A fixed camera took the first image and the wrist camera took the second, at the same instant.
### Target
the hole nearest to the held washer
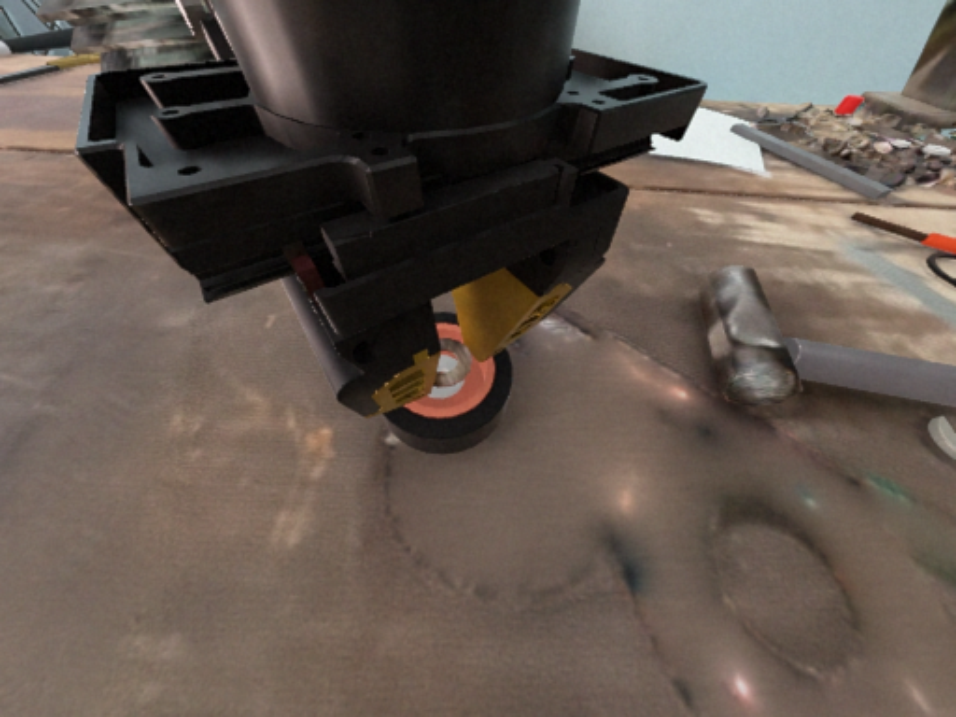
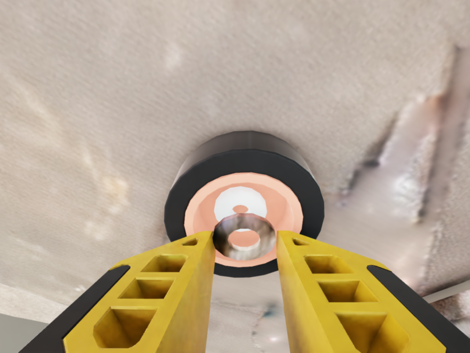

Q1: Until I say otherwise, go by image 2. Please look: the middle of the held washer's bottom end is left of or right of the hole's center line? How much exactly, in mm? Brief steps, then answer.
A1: Leading end at (244, 236), hole at (242, 226)
Gap along the axis ≈ 3.6 mm
Pushed straight in, it lands at (243, 230)
Its miss has a component of 1.4 px right
Scale that way ≈ 2.33 px/mm
Offset = 1.4 / 2.33 = 0.6 mm
=> right, 0.6 mm

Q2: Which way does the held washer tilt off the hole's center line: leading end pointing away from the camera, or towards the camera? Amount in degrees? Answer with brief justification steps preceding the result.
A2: If it were straight, the held washer would be seen about 46° from end-on
It's seen about 47° from end-on
Its back end leans 47 - 46 = 1° away from the camera, so its leading end points towards the camera
=> towards, 1°
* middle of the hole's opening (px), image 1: (441, 365)
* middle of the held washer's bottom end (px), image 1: (443, 362)
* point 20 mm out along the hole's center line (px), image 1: (437, 337)
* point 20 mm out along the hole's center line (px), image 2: (243, 267)
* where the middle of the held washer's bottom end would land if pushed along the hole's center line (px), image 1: (444, 367)
